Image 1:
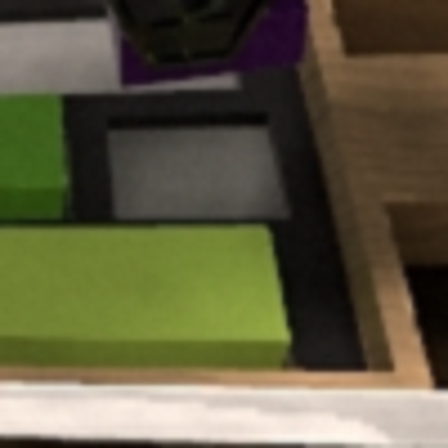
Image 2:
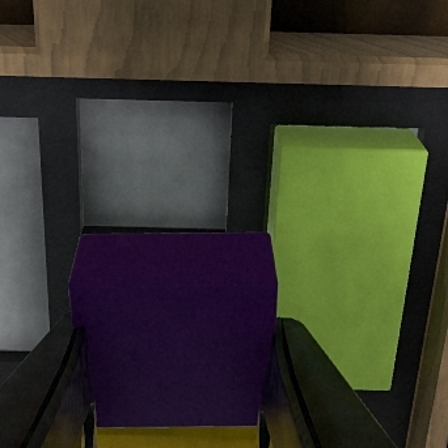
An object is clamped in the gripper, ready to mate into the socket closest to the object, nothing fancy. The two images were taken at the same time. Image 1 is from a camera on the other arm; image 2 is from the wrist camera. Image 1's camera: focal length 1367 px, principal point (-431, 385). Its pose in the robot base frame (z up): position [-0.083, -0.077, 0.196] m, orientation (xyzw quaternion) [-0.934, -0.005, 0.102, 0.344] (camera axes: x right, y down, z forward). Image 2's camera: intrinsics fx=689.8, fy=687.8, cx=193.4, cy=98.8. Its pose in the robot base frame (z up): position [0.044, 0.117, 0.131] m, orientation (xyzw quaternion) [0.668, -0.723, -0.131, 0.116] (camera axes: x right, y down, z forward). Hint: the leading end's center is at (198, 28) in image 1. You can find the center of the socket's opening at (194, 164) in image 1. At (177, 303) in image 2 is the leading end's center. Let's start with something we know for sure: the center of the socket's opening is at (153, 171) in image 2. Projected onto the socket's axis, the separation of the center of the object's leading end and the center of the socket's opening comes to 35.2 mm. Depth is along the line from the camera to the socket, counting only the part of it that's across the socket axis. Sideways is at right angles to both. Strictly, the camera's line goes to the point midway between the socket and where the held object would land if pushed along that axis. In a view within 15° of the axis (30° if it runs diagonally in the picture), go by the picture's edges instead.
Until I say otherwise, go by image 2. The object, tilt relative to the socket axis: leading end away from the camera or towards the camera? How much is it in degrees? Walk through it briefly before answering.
Leading end at (177, 303)
10 mm back along its center line: (175, 355)
If it were straight, that would be at (175, 349)
The difference has a component of 6.1 px away from the camera
At about 5.9 px/mm, that's 6.1 / 5.9 = 1.0 mm
Its back end leans asin(1.0 / 10) = 6° that way, so its leading end points towards the camera
So: towards, 6°
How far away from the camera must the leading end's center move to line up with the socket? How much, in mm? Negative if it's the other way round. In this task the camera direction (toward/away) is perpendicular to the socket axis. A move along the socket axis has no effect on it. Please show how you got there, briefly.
Image 2: leading end at (177, 303), socket at (153, 171)
Image 1: leading end at (198, 28), socket at (194, 164)
Let g be the gap along the axis, d the offset away from image 2's camera, and s the offset to the right in image 2
s ≈ 6.1 mm
In image 2 it looks 19.3 mm out along the axis: 0.44 g + 0.9 d - 0.05 s = 19.3
In image 1 it looks 22.4 mm out along the axis: 0.76 g - 0.09 d - 0.65 s = 22.4
Solving: g = 35.2 mm, d = 4.6 mm
So: -4.6
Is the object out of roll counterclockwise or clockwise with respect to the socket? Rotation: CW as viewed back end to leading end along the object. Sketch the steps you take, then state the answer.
Across its leading end, its midline runs from (87, 304) to (267, 303)
Matched to the socket, that would run from (87, 301) to (267, 305)
So it's rolled about 2° counterclockwise
So: counterclockwise
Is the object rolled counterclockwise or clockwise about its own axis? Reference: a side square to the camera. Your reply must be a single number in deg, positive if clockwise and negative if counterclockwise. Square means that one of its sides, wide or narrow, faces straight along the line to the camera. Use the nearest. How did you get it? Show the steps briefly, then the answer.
Across its leading end, its midline runs from (87, 304) to (267, 303)
Square to the camera, that would run from (86, 301) to (267, 306)
So it's rolled about 3° counterclockwise
So: -3
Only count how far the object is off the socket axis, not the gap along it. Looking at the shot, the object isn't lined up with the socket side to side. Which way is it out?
Right
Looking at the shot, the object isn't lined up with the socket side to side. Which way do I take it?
Left
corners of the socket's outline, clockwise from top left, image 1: (105, 115), (270, 111), (292, 217), (114, 219)
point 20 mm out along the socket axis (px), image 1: (211, 78)
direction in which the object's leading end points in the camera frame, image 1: [0.29, 0.64, 0.72]
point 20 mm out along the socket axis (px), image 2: (146, 223)
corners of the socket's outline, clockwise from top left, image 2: (75, 97), (233, 102), (226, 238), (80, 235)
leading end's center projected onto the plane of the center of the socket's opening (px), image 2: (182, 193)
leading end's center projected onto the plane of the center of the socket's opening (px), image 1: (169, 185)
